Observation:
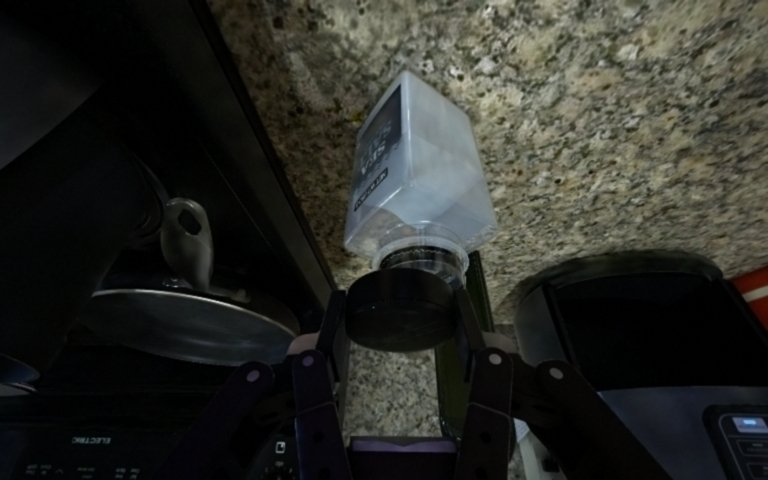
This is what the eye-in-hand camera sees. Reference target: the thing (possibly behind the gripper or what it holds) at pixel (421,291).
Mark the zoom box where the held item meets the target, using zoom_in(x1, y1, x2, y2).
zoom_in(290, 200, 520, 430)
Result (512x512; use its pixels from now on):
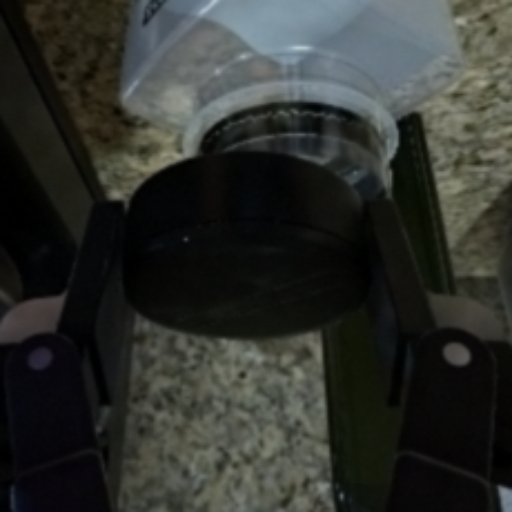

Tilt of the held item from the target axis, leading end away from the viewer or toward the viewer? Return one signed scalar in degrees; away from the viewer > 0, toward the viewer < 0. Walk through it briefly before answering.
Leading end at (244, 217)
10 mm back along its center line: (244, 256)
If it were straight, that would be at (244, 257)
The difference has a component of 1.1 px toward the viewer
At about 1.8 px/mm, that's 1.1 / 1.8 = 0.6 mm
Its rear end leans asin(0.6 / 10) = 3° that way, so its leading end points away from the viewer
=> 3

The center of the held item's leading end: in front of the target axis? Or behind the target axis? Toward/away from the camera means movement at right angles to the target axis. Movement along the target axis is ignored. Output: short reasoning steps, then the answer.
Leading end at (244, 217), target at (292, 204)
Gap along the axis ≈ 6.7 mm
Pushed straight on, it lands at (244, 191)
Its miss has a component of 13.4 px toward the viewer
Scale that way ≈ 1.93 px/mm
Offset = 13.4 / 1.93 = 6.9 mm
=> in front

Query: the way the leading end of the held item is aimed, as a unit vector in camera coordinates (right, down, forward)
[0.02, -0.76, 0.65]

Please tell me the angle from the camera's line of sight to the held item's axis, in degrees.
60 deg
